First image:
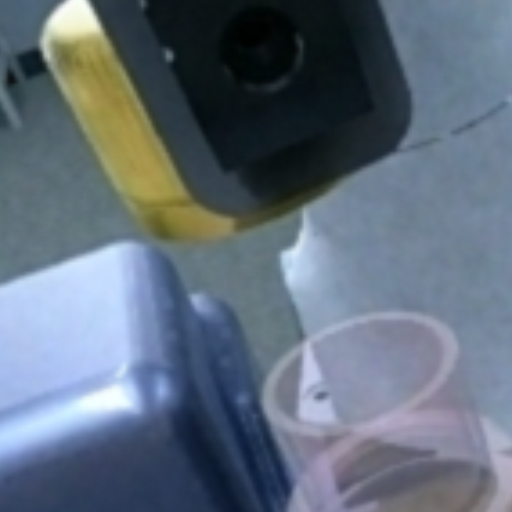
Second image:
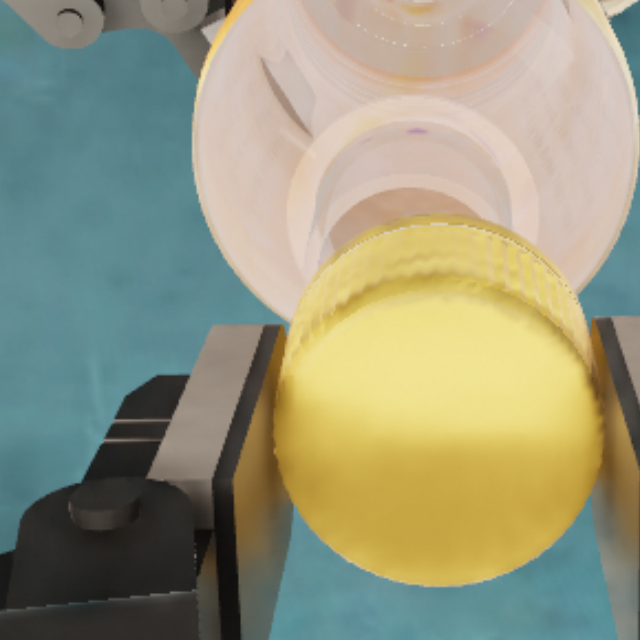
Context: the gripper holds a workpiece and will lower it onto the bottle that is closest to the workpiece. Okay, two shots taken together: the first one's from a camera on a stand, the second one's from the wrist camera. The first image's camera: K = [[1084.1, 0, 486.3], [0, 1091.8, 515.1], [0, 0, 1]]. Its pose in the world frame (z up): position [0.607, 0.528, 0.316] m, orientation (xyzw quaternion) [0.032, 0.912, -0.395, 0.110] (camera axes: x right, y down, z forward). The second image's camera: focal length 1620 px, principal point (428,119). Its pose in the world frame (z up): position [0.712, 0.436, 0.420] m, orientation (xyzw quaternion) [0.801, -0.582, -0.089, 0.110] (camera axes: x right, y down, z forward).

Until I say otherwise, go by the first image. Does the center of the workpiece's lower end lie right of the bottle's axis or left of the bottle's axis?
left
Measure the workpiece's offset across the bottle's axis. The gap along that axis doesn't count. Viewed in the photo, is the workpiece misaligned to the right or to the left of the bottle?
Left
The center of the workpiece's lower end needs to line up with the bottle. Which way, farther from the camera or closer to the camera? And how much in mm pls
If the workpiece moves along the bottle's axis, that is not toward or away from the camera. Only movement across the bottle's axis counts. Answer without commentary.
closer, 3.5 mm
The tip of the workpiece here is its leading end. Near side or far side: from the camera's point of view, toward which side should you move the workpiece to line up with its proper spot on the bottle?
Near side
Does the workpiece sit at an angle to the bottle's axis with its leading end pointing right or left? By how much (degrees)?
right, 4°
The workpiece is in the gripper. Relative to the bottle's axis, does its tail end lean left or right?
left
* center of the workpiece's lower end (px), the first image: (263,161)
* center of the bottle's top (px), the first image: (358,369)
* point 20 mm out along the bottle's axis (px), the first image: (304,224)
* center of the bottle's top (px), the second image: (410,276)
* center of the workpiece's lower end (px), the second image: (438,358)
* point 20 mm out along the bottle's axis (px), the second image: (405,347)
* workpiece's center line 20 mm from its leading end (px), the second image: (439,439)
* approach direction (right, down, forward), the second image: [0.01, -0.28, 0.96]
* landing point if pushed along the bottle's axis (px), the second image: (440,262)
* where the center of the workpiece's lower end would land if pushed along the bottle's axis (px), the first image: (340,359)
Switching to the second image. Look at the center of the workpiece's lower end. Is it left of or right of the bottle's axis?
right
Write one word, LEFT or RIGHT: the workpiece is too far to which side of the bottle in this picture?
RIGHT
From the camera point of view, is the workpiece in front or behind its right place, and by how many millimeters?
In front, 1.9 mm
